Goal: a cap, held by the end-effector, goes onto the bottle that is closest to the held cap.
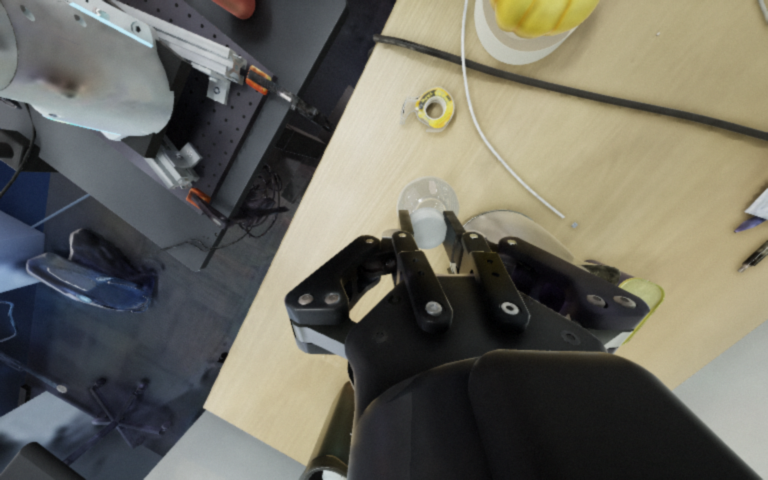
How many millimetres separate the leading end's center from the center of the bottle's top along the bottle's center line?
Hard to tell from nearly end-on: roughly 18 to 39 mm. A side view would help.
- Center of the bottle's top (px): (430,213)
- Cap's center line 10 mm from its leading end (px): (427,232)
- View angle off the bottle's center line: 9.2°
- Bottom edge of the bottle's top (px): (429,228)

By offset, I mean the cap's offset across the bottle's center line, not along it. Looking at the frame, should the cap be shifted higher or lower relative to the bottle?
Higher

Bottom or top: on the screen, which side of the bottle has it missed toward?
bottom
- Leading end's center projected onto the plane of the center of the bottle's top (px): (423,218)
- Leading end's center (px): (425,225)

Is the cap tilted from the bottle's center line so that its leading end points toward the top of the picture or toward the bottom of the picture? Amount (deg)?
Up, 17.9°
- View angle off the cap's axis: 30.2°
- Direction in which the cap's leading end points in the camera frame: [0.01, -0.54, 0.84]
